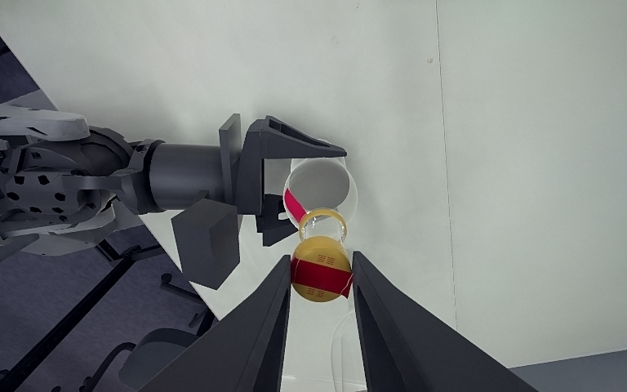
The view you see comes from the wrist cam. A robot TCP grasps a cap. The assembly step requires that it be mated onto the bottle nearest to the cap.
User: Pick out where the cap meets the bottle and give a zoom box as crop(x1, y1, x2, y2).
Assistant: crop(260, 170, 390, 300)
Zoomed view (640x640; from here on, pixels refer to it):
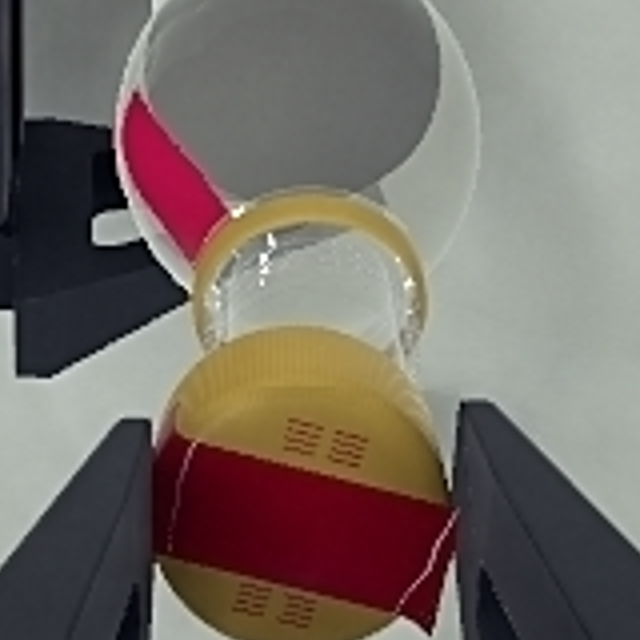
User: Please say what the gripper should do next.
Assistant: Swing the cap's back end 15° away from the camera, pivoting on its leading end. Move the cap 2.6 mm right and 4.9 mm away from the camera. Then guide it straight on.
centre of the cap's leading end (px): (295, 458)
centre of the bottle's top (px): (314, 371)
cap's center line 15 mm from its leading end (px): (300, 538)
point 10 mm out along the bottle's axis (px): (318, 427)
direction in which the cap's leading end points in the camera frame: [0.00, -0.21, 0.98]
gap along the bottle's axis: 19.8 mm
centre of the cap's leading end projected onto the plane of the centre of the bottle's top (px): (291, 339)
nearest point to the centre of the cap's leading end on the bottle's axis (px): (321, 492)
